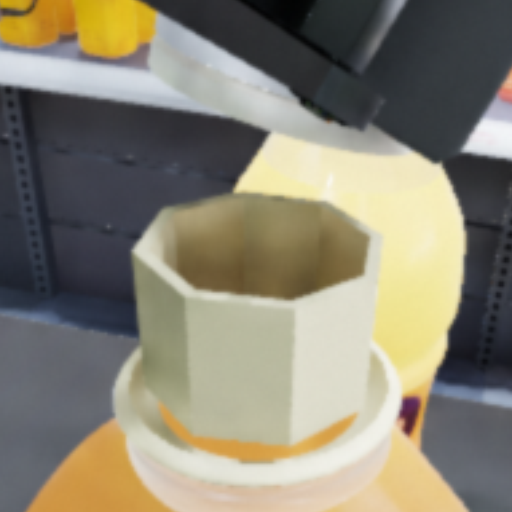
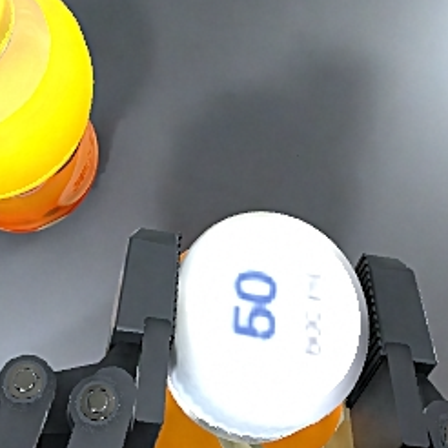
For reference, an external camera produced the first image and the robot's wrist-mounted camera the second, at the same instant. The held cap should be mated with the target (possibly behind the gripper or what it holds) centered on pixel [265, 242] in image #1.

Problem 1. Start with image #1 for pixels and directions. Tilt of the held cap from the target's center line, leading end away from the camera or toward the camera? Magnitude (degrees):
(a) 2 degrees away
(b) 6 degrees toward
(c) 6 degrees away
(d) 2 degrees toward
b
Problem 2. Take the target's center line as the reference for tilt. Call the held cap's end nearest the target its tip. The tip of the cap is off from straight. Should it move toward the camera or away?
away
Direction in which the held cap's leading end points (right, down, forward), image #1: [-0.33, 0.85, 0.40]
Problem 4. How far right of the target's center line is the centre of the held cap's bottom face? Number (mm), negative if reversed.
2.3
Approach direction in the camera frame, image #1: [-0.14, 0.83, 0.54]
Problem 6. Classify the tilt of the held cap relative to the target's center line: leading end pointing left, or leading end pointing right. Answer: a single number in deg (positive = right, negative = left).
-13
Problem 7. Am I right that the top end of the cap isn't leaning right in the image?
No
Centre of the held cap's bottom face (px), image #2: (247, 337)
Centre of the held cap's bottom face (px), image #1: (289, 104)
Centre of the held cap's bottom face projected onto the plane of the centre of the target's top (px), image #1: (287, 177)
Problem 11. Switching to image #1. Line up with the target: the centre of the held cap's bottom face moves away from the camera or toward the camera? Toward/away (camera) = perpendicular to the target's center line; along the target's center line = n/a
Toward
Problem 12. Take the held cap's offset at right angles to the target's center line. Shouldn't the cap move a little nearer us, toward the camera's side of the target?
Yes
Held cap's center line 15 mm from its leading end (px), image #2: (266, 316)
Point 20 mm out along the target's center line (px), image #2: (342, 422)
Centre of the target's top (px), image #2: (311, 406)
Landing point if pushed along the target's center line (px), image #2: (238, 335)
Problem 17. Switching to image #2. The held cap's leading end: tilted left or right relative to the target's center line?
Left
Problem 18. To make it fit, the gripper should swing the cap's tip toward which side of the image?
Right
